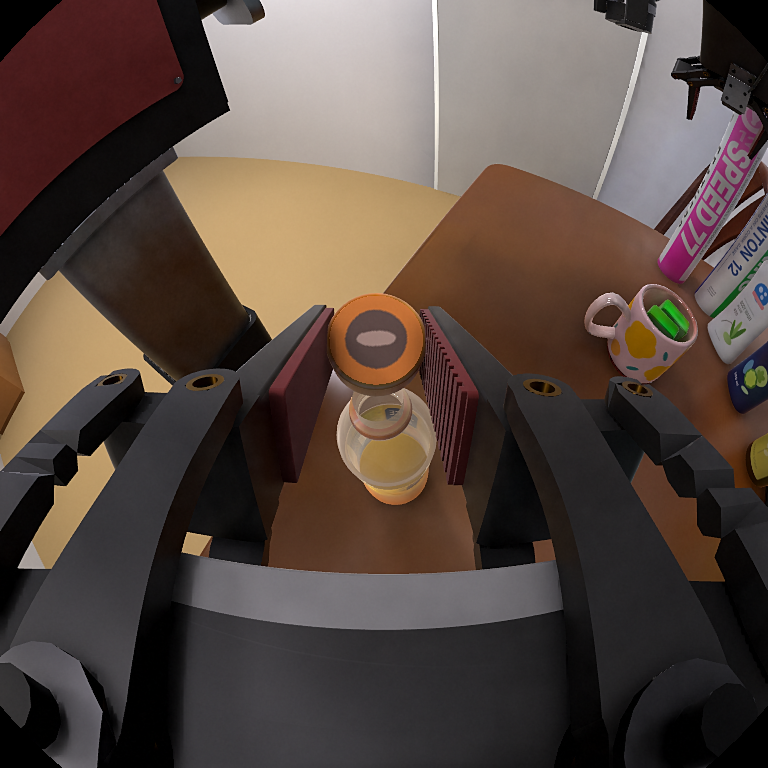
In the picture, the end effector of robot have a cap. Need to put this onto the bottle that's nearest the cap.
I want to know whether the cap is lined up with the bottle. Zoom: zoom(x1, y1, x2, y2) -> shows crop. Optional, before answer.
zoom(200, 220, 480, 500)
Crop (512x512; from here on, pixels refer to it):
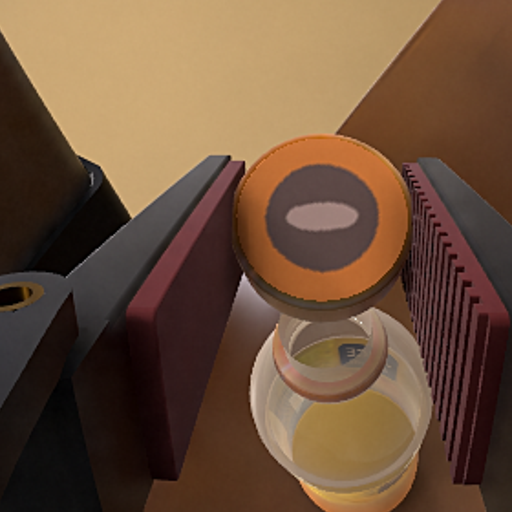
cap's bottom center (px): (322, 238)
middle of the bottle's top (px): (328, 339)
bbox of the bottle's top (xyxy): [272, 289, 384, 393]
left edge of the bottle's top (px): (272, 351)
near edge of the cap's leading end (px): (338, 321)
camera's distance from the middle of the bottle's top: 18.4 cm
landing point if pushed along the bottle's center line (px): (345, 362)

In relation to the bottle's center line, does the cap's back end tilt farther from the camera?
no

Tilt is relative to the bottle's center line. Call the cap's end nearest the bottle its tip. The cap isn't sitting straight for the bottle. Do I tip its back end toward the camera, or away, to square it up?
Away

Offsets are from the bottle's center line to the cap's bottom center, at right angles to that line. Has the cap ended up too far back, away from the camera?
No

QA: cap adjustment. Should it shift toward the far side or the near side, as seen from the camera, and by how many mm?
Far side, 8 mm
